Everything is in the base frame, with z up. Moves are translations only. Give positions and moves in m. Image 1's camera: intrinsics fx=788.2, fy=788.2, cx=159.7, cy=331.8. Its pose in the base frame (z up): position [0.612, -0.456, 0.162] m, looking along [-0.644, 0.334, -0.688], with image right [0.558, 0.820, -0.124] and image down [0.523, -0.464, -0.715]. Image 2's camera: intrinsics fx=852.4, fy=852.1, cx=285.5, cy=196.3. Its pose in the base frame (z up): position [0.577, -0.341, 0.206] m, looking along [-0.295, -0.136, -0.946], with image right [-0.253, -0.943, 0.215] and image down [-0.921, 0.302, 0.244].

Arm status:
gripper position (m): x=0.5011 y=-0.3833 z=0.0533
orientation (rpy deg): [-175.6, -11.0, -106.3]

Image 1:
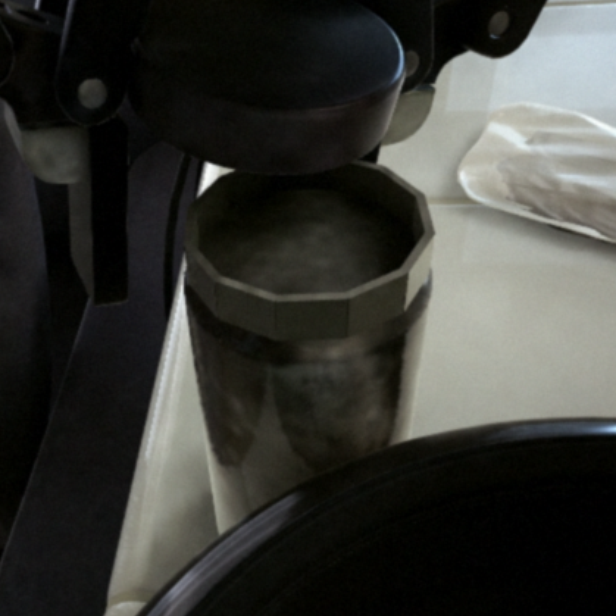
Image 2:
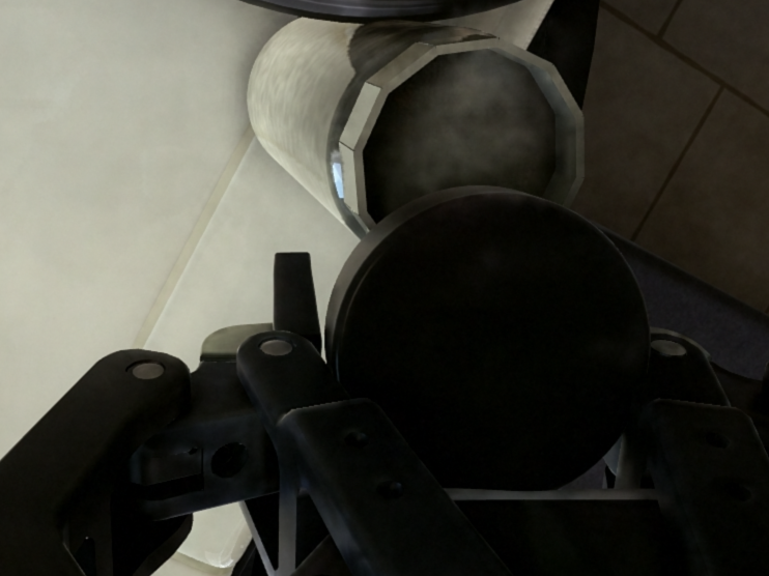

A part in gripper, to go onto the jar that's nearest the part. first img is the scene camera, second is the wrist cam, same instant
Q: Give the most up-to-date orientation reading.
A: [-175.6, -11.0, -106.3]
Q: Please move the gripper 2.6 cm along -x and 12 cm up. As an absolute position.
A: x=0.4751 y=-0.3833 z=0.1733
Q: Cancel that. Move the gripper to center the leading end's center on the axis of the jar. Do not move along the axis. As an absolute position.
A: x=0.5231 y=-0.3923 z=0.0533
